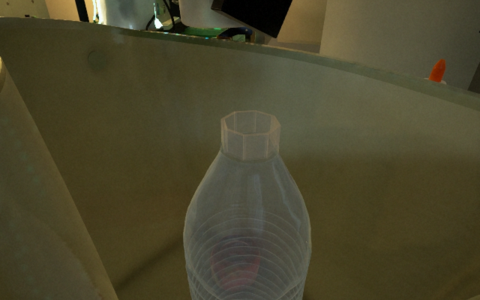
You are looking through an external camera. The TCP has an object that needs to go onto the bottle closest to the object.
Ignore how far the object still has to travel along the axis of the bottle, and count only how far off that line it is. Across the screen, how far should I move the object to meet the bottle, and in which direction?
9.9 mm to the right

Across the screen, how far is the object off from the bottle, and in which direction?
9.9 mm to the left

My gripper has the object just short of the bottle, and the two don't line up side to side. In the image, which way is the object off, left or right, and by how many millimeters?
Left, 9.9 mm

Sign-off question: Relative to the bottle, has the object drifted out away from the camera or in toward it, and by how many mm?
Out away from the camera, 6.8 mm

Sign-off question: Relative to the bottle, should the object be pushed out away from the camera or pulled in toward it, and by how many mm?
In toward the camera, 6.8 mm

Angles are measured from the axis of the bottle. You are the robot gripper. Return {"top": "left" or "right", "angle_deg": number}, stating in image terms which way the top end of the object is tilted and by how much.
{"top": "left", "angle_deg": 2}
